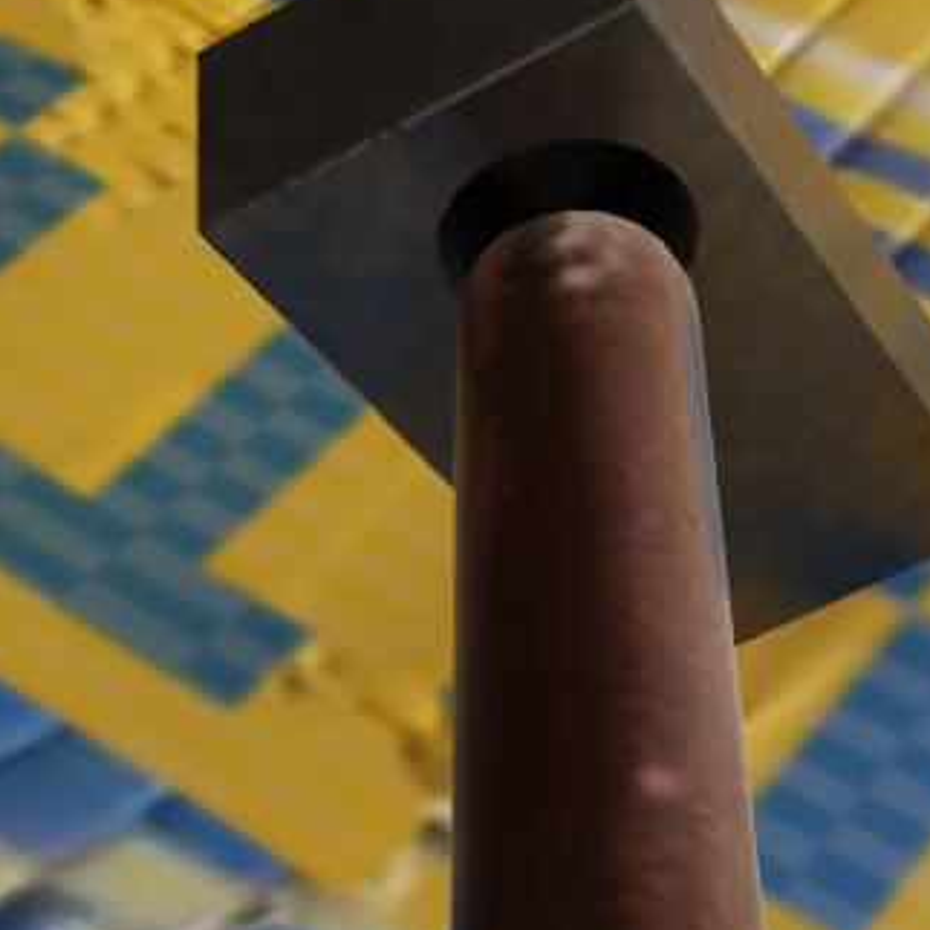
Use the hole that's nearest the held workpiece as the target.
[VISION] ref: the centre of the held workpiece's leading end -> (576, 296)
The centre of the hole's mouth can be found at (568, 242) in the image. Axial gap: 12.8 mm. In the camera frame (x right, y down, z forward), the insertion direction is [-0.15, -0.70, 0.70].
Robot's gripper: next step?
Swing the held workpiece's rear end 4 degrees right and 4 degrees farther from the camera, pivoting on its leading end. Move the held workpiece 4.7 mm farther from the camera. Then guide it straight in.
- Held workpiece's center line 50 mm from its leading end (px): (596, 712)
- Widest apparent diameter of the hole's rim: 264 px
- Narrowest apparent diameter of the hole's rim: 195 px
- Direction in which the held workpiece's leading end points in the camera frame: [-0.07, -0.66, 0.75]
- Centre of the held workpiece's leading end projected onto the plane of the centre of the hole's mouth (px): (561, 206)
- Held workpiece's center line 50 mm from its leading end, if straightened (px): (649, 735)
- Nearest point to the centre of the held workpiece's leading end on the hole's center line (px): (583, 332)
